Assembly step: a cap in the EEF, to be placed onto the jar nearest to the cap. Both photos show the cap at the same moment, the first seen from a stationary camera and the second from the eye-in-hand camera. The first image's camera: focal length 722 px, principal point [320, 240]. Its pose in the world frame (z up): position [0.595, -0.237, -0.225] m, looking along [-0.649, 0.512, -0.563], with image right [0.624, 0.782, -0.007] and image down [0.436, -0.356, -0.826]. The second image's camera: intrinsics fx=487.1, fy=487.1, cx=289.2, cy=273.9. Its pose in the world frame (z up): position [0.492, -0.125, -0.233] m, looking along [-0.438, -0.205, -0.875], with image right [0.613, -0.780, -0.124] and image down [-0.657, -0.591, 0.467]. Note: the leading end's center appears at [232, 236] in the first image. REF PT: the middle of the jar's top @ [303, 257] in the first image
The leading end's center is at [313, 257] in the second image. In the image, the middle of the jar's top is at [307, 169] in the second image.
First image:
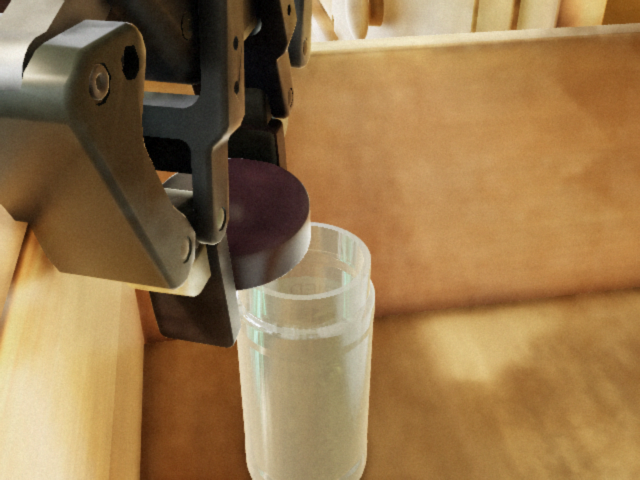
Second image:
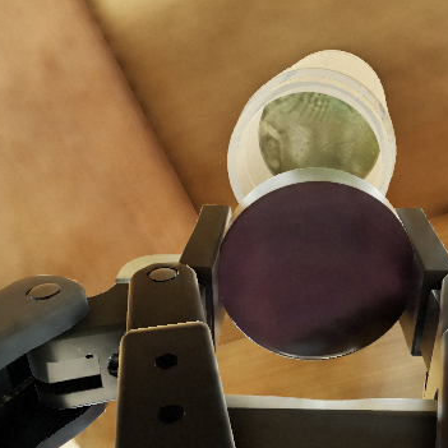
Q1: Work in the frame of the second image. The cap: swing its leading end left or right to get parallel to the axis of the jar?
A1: Right
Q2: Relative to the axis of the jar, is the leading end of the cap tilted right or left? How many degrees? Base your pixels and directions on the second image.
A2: Left, 6 degrees
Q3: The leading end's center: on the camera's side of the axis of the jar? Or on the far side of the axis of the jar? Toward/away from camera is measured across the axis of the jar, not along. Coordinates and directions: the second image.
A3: Far side
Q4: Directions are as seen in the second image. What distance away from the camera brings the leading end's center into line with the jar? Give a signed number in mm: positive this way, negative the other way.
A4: -19.1
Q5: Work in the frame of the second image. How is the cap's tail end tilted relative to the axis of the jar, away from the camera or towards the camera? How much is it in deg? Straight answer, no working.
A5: Towards, 3 degrees
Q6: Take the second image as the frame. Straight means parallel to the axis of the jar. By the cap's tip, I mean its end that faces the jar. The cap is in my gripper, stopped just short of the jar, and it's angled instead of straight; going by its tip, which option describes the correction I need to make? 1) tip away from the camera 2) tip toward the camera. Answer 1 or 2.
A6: 2
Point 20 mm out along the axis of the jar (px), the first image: [302, 197]
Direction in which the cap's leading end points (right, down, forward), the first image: [0.00, 0.75, 0.66]
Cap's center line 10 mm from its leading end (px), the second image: [315, 276]
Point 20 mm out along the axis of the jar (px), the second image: [298, 197]
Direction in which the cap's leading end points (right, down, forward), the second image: [0.01, -0.44, 0.90]
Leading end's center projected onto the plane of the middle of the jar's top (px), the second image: [315, 247]
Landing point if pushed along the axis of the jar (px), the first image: [234, 253]
